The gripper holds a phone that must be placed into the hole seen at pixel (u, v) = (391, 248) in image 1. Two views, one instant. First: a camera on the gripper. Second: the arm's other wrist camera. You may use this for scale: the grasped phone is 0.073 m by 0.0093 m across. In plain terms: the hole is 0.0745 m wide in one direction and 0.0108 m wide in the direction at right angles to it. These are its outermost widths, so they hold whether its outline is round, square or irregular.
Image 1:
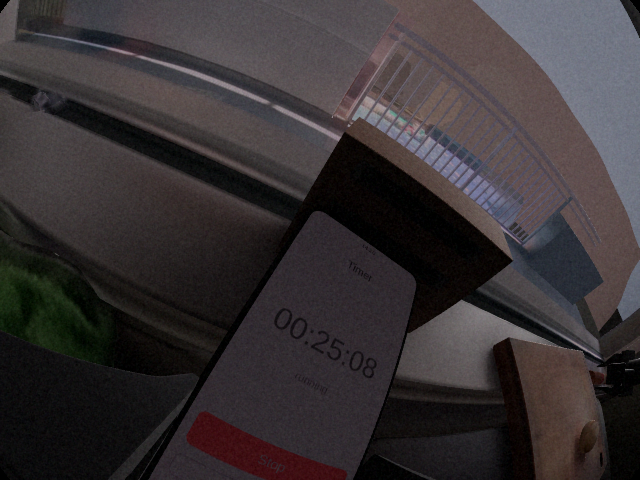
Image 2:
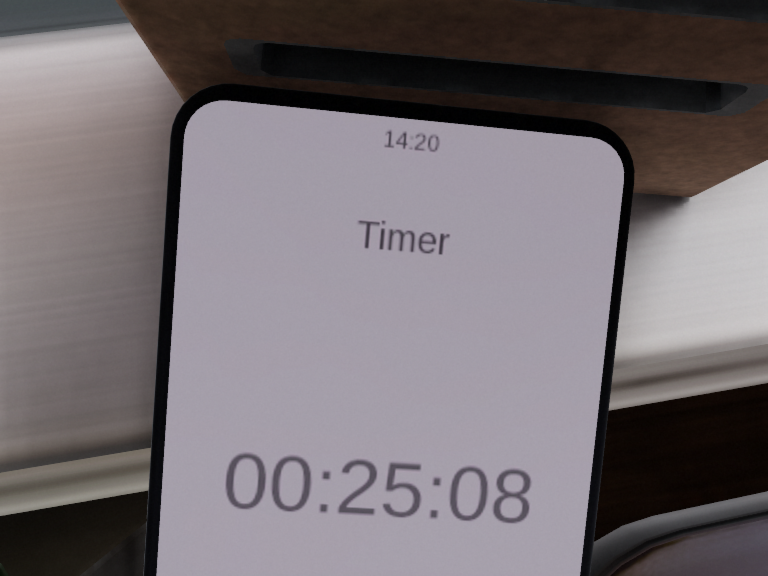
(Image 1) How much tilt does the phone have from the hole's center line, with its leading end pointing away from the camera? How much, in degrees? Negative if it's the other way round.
-10

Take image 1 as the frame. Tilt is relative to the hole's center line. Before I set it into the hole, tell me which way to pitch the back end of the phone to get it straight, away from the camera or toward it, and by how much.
Toward the camera by 10°

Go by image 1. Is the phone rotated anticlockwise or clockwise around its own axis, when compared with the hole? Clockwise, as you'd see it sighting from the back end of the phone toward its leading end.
clockwise

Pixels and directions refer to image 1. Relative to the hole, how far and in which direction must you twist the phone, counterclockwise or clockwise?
Twist it 3° counterclockwise.

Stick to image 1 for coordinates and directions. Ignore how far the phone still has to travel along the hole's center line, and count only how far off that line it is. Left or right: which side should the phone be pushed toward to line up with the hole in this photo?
right

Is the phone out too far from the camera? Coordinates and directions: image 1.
No

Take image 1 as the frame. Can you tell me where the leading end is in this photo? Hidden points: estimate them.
x=366, y=244

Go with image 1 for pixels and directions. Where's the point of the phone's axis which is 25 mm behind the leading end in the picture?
x=352, y=281

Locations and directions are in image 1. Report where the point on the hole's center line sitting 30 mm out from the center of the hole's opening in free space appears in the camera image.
x=384, y=288

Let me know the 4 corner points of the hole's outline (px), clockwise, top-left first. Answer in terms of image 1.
x=339, y=204, x=446, y=277, x=433, y=286, x=329, y=218

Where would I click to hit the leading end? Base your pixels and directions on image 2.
x=411, y=106

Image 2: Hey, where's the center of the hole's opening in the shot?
x=497, y=79

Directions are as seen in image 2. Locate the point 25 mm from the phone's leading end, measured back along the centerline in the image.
x=397, y=262

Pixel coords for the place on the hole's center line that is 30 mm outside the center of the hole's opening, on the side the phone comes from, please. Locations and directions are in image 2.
x=487, y=271

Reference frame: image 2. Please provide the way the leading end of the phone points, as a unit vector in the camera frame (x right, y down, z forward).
[0.09, -0.99, -0.07]

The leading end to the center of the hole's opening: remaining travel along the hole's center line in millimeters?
3.7 mm

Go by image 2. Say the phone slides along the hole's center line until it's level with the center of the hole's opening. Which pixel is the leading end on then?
x=413, y=83

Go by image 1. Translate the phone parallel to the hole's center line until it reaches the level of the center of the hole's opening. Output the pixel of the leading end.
x=368, y=240

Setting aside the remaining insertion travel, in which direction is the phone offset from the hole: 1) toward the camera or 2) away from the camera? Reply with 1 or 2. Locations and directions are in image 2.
2

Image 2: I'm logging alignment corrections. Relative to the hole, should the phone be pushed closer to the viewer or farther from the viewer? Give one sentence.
It should be pushed closer to the viewer.
